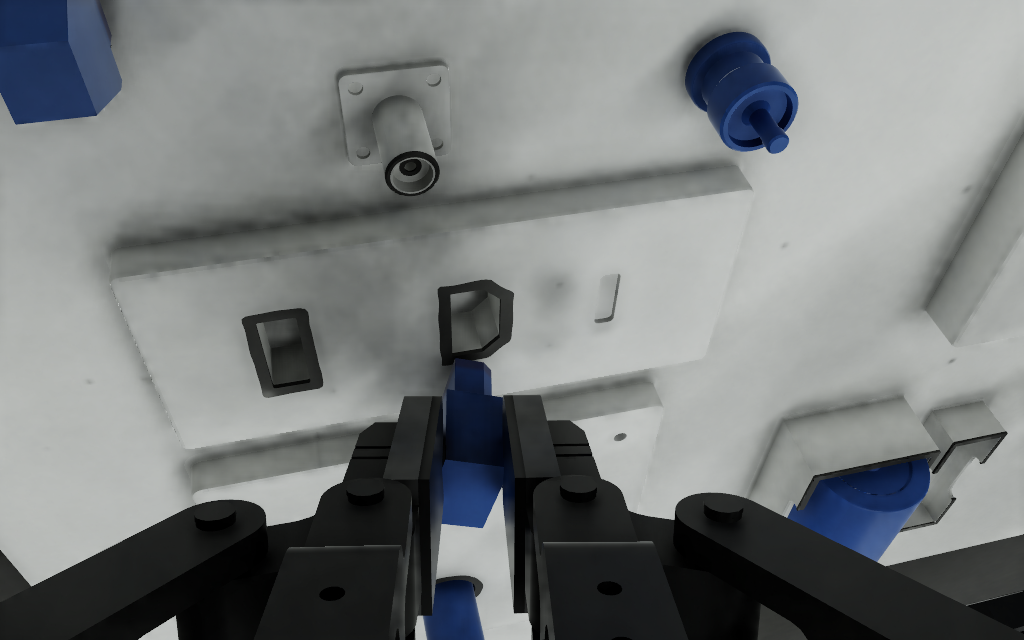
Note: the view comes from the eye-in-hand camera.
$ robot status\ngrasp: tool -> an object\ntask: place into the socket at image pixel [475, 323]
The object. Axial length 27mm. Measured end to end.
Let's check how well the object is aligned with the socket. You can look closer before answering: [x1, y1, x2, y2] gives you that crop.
[300, 180, 640, 520]
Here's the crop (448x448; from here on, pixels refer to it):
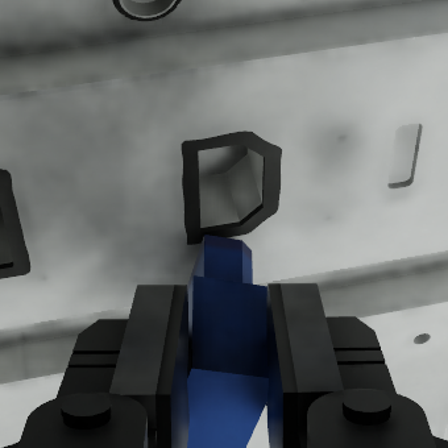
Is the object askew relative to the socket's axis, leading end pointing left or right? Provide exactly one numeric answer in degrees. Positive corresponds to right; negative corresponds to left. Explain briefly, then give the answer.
Leading end at [217, 272]
20 mm back along its center line: [217, 377]
If it were straight, that would be at [245, 377]
The difference has a component of 26.4 px left
At about 6.85 px/mm, that's 26.4 / 6.85 = 3.9 mm
Its back end leans asin(3.9 / 20) = 11° that way, so its leading end points right
Answer: 11
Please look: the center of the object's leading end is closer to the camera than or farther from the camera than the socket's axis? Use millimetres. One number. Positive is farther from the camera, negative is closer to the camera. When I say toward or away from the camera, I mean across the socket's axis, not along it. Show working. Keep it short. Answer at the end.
Leading end at [217, 272], socket at [231, 188]
Gap along the axis ≈ 3.4 mm
Pushed straight in, it lands at [213, 256]
Its miss has a component of 60.2 px farther from the camera
Scale that way ≈ 4.08 px/mm
Offset = 60.2 / 4.08 = 14.8 mm
Answer: 14.8
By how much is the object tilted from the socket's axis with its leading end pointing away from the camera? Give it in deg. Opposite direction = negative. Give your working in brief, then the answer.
If it were straight, the object would be seen about 53° from end-on
It's seen about 50° from end-on
Its back end leans 53 - 50 = 3° closer to the camera, so its leading end points farther from the camera
Answer: 3
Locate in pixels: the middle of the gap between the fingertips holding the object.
[228, 370]
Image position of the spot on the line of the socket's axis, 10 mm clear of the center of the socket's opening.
[246, 238]
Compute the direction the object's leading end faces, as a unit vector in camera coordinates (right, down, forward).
[-0.04, -0.71, 0.70]
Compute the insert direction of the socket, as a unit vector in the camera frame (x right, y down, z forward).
[-0.24, -0.72, 0.65]
